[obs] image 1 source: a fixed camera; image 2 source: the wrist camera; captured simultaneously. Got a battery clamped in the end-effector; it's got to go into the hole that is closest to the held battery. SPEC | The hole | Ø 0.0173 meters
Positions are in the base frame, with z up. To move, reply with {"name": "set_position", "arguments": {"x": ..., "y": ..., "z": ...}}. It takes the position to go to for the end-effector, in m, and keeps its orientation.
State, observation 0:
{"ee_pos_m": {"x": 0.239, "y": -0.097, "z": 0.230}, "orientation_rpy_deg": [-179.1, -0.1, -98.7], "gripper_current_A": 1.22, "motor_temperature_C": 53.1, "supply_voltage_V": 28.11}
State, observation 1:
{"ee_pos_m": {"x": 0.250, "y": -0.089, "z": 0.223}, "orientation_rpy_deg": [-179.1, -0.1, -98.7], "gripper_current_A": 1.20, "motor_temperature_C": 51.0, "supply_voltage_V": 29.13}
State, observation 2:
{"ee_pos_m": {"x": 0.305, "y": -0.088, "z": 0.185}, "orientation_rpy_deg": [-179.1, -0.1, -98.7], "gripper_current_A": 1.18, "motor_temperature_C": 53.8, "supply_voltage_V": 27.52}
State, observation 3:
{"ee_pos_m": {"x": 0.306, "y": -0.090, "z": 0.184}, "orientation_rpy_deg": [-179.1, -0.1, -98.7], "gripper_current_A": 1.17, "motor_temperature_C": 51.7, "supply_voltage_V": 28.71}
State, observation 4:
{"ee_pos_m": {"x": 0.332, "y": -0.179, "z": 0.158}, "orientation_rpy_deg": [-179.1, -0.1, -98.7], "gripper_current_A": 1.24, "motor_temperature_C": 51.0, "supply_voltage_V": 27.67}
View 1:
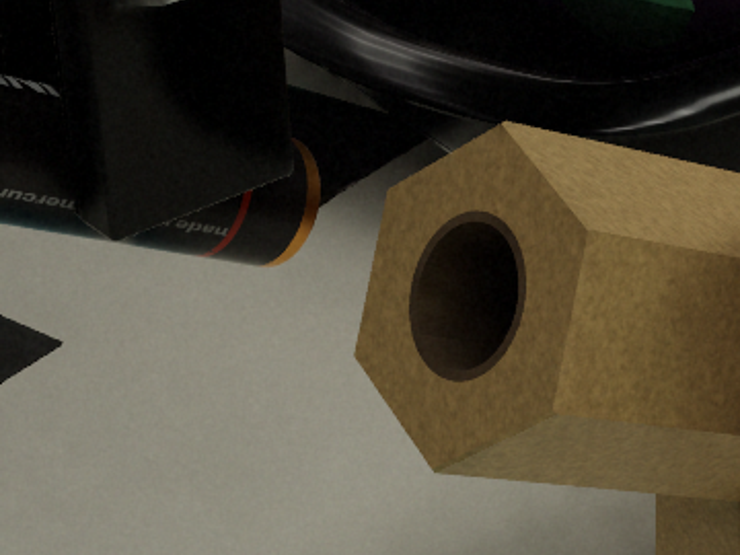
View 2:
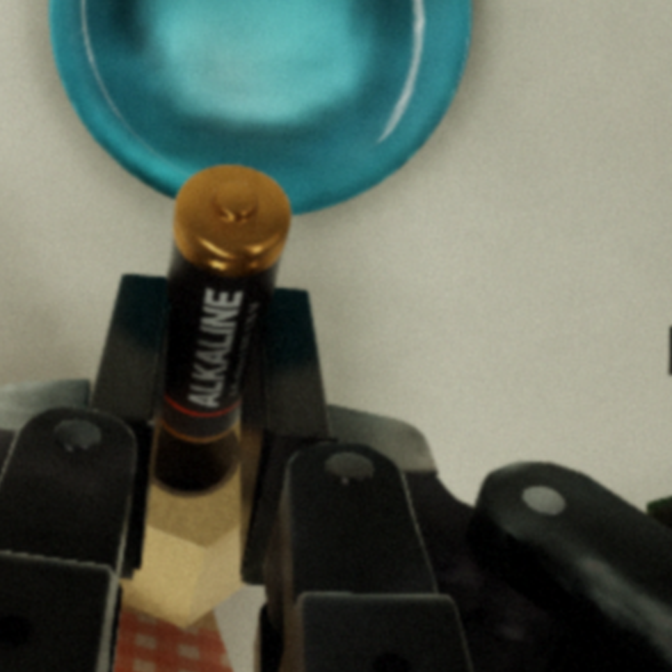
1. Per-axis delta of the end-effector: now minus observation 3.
{"x": 0.026, "y": -0.089, "z": -0.026}
